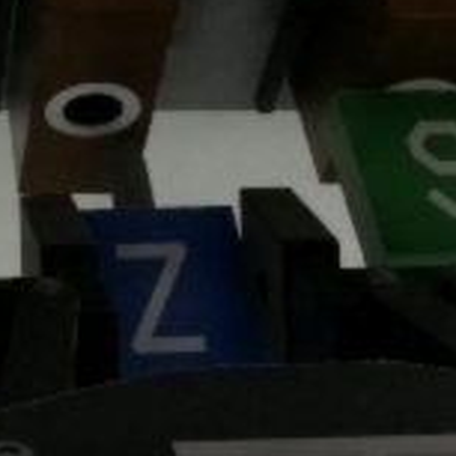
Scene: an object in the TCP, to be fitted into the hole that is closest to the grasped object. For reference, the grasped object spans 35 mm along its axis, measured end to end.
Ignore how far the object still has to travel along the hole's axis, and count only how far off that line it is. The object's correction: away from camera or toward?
Toward the camera.

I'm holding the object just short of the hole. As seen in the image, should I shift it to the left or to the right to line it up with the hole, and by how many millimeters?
To the left, 3.3 mm

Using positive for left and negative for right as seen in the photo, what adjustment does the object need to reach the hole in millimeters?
+3.3 mm

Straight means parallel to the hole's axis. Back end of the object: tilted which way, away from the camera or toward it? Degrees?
Away from the camera, 5°
